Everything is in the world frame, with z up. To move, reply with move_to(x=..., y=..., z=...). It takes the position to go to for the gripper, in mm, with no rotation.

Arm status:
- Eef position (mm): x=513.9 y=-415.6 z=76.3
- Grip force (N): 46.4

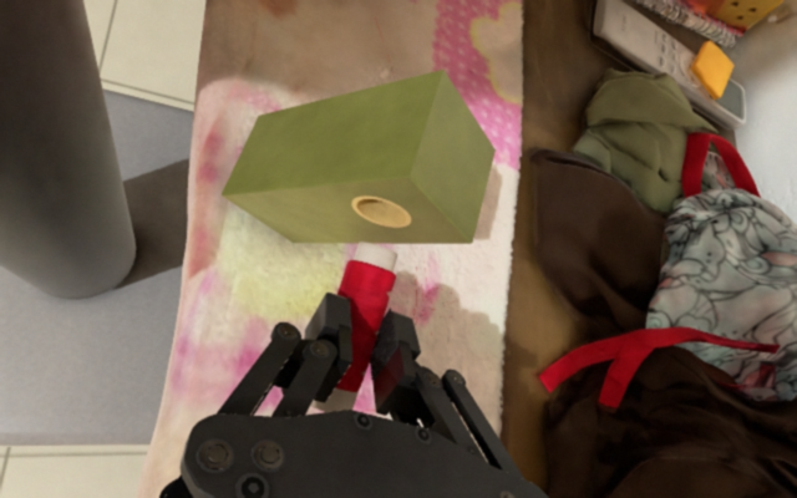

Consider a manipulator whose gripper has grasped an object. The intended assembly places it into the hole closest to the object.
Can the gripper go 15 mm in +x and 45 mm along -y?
move_to(x=528.9, y=-460.6, z=76.3)
